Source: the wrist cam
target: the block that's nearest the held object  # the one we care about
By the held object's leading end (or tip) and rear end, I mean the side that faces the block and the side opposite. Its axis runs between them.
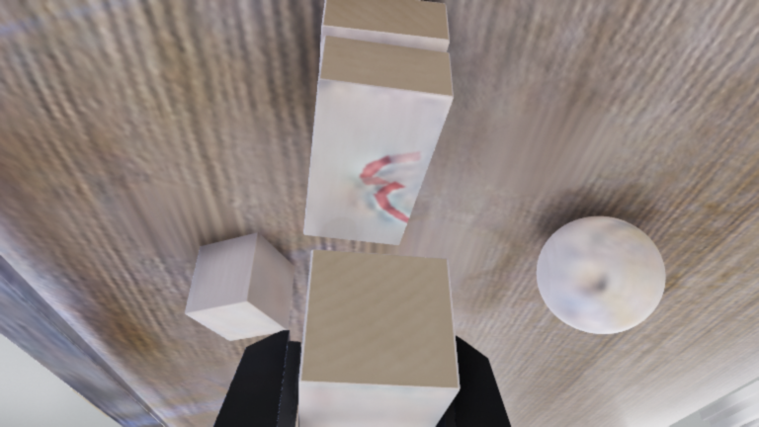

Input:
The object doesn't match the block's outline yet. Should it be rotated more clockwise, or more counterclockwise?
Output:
It should be rotated more clockwise.
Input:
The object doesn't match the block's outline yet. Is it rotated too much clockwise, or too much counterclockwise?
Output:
It's rotated too much counterclockwise.
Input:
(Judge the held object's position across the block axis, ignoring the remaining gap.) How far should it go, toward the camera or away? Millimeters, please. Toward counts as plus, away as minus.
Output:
+22.3 mm
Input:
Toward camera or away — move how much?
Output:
22.3 mm toward the camera.
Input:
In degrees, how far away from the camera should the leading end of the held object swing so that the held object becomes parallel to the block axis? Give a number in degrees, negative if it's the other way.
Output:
-2
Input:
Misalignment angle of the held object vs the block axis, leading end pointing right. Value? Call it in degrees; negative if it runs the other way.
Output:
-1
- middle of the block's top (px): (364, 178)
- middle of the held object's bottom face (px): (366, 317)
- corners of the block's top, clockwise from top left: (312, 81), (450, 99), (400, 245), (302, 236)
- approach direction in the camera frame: [0.02, -0.81, 0.59]
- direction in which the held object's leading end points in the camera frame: [0.00, -0.79, 0.61]
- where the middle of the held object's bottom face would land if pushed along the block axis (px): (369, 228)
